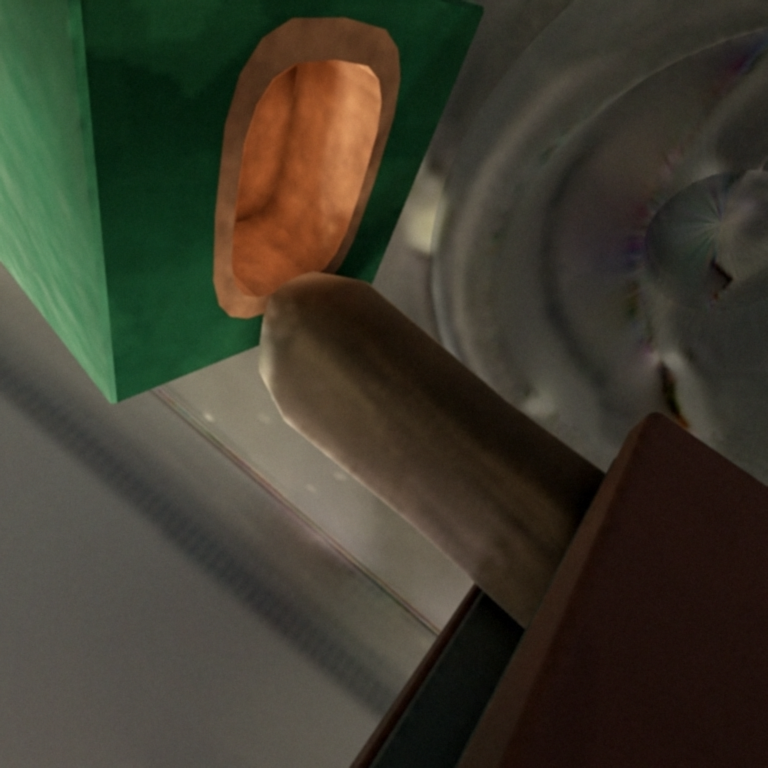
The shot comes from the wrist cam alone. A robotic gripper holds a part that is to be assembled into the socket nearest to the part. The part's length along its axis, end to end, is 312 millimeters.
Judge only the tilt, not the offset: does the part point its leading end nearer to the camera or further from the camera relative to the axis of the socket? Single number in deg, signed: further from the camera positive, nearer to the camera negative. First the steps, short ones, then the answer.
If it were straight, the part would be seen about 60° from end-on
It's seen about 61° from end-on
Its back end leans 61 - 60 = 1° further from the camera, so its leading end points nearer to the camera
=> -1
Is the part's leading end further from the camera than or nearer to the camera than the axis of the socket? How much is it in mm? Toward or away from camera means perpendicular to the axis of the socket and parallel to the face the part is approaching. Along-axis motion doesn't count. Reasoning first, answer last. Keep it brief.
Leading end at (284, 322), socket at (305, 196)
Gap along the axis ≈ 0.3 mm
Pushed straight in, it lands at (283, 321)
Its miss has a component of 67.1 px further from the camera
Scale that way ≈ 4.35 px/mm
Offset = 67.1 / 4.35 = 15.4 mm
=> further, 15.4 mm
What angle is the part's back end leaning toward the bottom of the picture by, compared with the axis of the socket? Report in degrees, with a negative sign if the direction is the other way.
-5
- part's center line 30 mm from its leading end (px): (442, 453)
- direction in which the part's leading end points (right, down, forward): [-0.75, -0.61, 0.26]
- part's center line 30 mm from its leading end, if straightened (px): (429, 468)
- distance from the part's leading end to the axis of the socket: 20.7 mm
